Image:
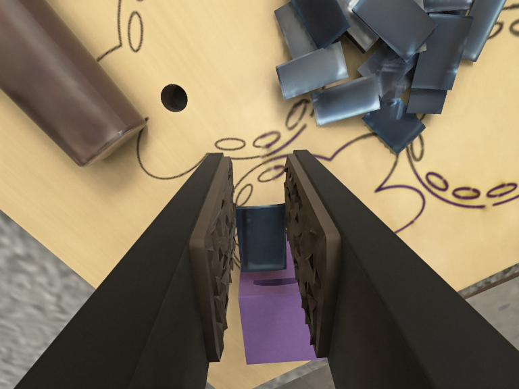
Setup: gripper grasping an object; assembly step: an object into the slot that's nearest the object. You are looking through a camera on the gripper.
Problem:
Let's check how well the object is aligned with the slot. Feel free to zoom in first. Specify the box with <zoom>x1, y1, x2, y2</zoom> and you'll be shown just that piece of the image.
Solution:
<zoom>180, 180, 330, 330</zoom>
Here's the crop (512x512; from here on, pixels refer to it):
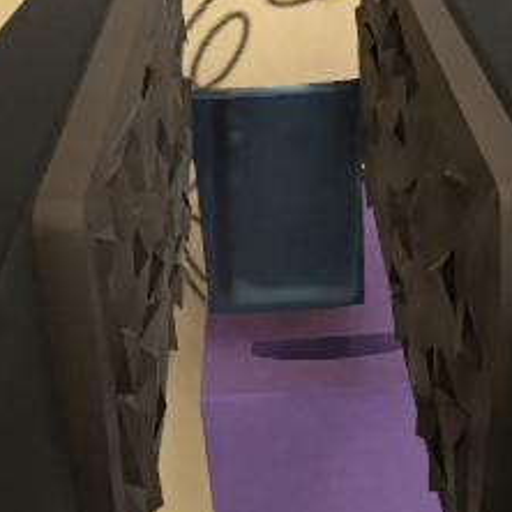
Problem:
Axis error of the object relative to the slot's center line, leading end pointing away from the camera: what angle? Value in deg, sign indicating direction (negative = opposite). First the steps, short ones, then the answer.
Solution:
Leading end at (287, 307)
20 mm back along its center line: (276, 132)
If it were straight, that would be at (274, 131)
The difference has a component of 1.0 px toward the camera
At about 5.15 px/mm, that's 1.0 / 5.15 = 0.2 mm
Its back end leans asin(0.2 / 20) = 1° that way, so its leading end points away from the camera
So: 1
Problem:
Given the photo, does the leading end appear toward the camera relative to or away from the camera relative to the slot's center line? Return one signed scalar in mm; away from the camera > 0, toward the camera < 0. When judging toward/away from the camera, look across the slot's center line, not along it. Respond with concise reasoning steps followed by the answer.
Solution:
Leading end at (287, 307), slot at (334, 347)
Gap along the axis ≈ 8.6 mm
Pushed straight in, it lands at (292, 374)
Its miss has a component of 24.4 px toward the camera
Scale that way ≈ 6.68 px/mm
Offset = 24.4 / 6.68 = 3.7 mm
So: -3.7
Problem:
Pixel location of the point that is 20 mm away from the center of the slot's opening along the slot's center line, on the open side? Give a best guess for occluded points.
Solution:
(326, 188)
